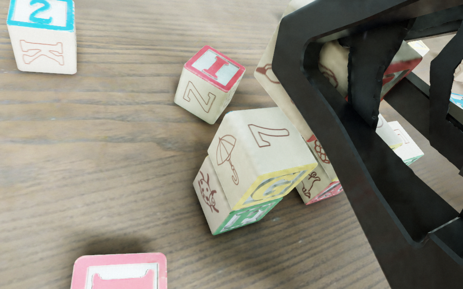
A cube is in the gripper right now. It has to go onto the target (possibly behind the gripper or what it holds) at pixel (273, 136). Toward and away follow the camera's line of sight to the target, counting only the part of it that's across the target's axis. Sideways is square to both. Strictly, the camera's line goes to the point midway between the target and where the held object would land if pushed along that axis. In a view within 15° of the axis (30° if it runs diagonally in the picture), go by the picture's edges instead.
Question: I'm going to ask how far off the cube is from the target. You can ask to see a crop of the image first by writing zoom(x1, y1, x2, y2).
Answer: zoom(220, 0, 440, 220)
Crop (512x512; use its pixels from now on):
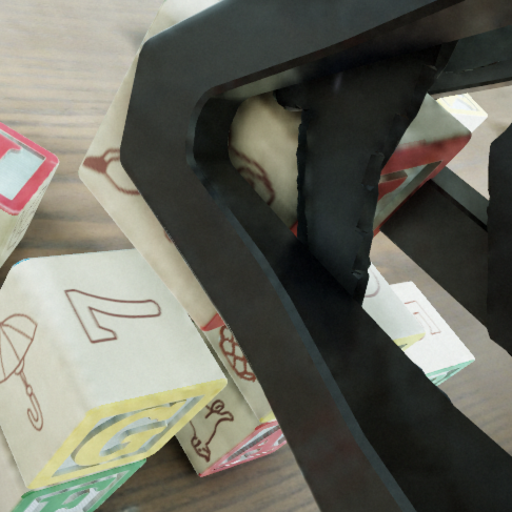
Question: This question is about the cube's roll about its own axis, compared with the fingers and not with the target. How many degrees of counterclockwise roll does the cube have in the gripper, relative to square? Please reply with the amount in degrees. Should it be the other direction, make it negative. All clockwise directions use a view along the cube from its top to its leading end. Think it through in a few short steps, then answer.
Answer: Across its leading end, its midline runs from (142, 167) to (265, 310)
Square in the fingers, that would run from (152, 166) to (256, 313)
So it's rolled about 8° counterclockwise
Answer: 8
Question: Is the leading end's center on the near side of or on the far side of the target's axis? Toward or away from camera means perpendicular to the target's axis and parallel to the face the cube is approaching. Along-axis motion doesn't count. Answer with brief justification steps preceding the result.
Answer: Leading end at (200, 235), target at (125, 318)
Gap along the axis ≈ 21.1 mm
Pushed straight on, it lands at (136, 318)
Its miss has a component of 6.7 px to the far side
Scale that way ≈ 3.99 px/mm
Offset = 6.7 / 3.99 = 1.7 mm
Answer: far side
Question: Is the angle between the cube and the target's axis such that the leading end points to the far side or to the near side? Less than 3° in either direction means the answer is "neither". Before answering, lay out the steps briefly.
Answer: If it were straight, the cube would be seen about 56° from end-on
It's seen about 56° from end-on
Its top leans 56 - 56 = 0°
Answer: neither
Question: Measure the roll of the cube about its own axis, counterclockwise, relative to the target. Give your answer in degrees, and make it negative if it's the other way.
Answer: 9
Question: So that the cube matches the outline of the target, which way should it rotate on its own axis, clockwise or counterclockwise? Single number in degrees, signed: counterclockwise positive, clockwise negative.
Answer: -9
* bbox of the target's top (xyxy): [17, 245, 233, 411]
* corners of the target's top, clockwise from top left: (17, 257), (151, 245), (233, 380), (92, 411)
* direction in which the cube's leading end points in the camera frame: [-0.33, 0.59, 0.74]
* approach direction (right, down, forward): [-0.34, 0.57, 0.75]
